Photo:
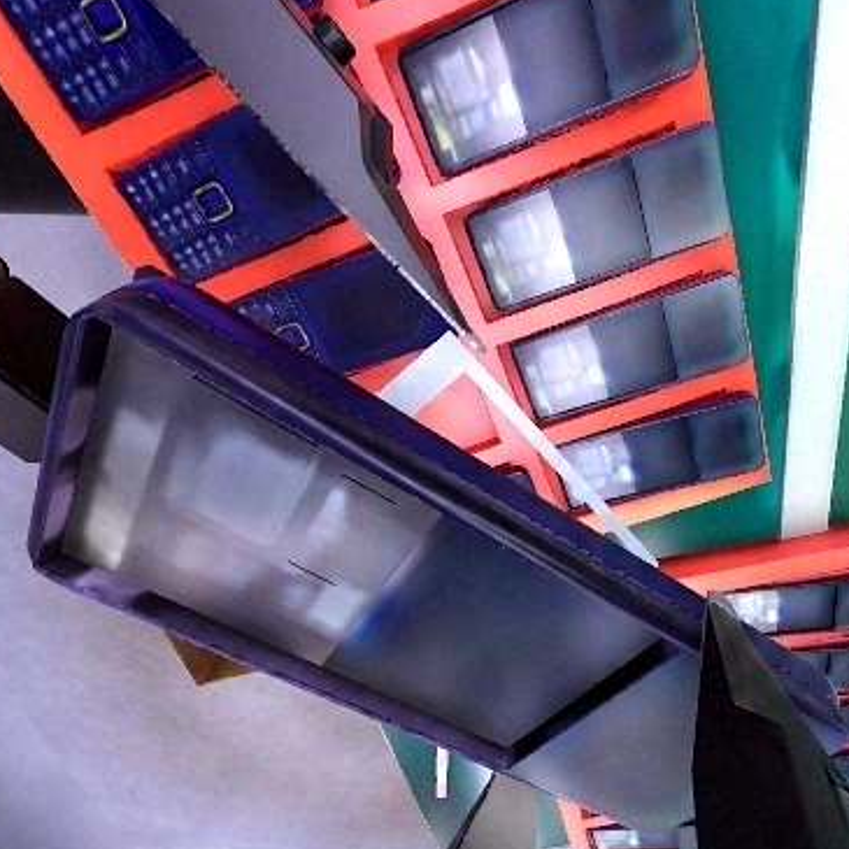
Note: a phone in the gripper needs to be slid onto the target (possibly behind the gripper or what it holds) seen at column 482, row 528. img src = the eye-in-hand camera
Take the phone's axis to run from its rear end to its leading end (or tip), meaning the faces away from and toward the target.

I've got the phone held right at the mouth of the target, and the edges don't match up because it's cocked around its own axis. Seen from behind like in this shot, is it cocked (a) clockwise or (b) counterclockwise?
b

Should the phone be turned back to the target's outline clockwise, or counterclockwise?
clockwise

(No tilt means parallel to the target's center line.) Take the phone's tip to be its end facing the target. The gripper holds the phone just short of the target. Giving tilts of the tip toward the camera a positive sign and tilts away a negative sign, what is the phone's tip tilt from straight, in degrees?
+6°

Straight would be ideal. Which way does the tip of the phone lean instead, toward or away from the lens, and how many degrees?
Toward the lens, 6°

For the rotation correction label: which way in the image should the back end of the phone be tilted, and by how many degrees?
Right, 6°
